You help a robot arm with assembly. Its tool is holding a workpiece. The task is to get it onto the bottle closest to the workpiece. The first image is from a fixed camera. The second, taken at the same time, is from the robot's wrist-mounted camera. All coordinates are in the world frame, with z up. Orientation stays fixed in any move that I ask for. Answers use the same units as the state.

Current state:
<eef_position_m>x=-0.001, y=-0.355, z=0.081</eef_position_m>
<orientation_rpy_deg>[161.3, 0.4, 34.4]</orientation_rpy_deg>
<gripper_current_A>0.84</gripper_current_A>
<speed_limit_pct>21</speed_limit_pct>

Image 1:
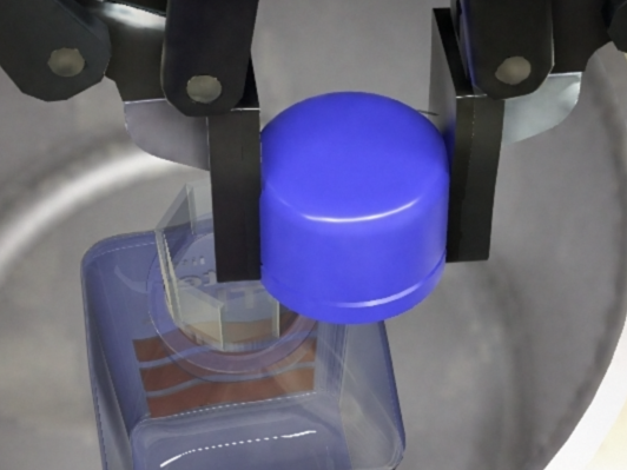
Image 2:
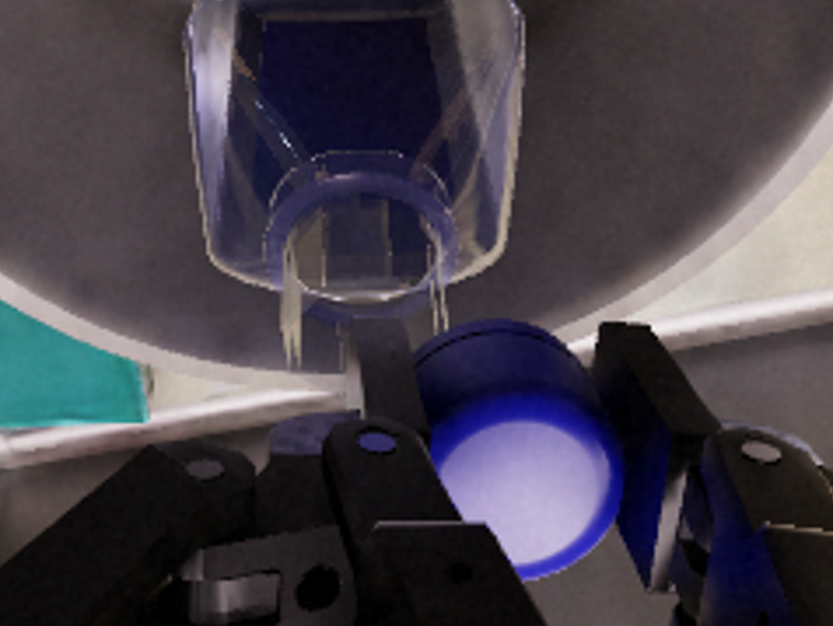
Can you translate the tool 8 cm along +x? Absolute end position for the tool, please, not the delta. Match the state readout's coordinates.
x=0.079, y=-0.355, z=0.081
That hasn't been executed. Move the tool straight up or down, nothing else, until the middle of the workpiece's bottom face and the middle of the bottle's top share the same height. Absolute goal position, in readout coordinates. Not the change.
x=-0.001, y=-0.355, z=0.073
